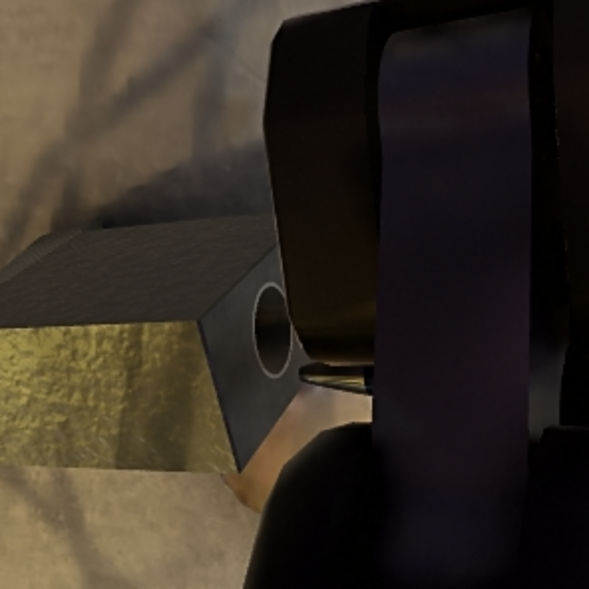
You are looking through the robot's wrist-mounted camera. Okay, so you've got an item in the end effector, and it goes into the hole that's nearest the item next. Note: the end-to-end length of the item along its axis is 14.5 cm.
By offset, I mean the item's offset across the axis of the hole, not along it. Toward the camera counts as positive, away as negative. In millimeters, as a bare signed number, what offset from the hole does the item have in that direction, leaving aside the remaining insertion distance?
-2

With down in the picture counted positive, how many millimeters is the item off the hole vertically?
8 mm
